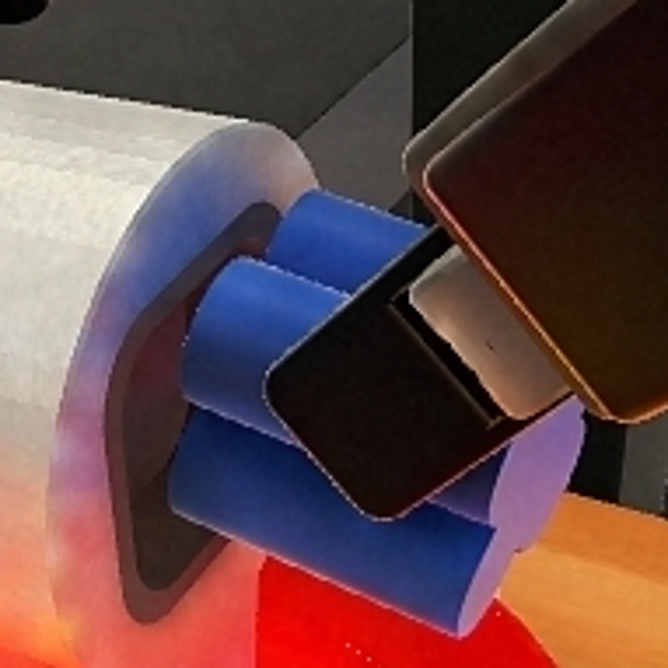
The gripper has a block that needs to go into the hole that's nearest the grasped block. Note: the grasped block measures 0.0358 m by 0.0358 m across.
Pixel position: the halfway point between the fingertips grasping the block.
(395, 374)
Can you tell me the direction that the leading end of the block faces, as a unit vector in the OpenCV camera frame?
[-0.82, -0.42, 0.39]
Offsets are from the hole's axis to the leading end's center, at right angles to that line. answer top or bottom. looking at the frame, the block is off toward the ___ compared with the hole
top
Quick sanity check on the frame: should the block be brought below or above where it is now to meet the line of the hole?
Below
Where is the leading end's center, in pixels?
(246, 353)
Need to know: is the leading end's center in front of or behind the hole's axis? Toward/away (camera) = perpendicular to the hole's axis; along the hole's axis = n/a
In front
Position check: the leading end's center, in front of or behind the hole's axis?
In front
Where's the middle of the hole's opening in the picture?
(207, 416)
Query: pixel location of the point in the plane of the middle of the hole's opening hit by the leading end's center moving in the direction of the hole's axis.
(212, 345)
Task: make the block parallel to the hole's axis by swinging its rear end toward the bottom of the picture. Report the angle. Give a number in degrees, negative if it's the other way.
-8
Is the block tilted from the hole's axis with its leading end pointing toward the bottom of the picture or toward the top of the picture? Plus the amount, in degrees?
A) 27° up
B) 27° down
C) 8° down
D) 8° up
D
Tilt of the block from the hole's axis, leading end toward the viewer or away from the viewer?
Toward
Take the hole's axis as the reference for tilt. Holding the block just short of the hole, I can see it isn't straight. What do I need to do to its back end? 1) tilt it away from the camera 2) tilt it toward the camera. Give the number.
2
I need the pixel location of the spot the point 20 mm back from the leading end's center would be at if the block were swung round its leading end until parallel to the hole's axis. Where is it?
(395, 388)
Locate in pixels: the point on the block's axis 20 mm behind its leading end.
(392, 411)
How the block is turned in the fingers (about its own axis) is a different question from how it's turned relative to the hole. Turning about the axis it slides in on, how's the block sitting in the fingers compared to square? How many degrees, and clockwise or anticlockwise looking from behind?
6 degrees anticlockwise
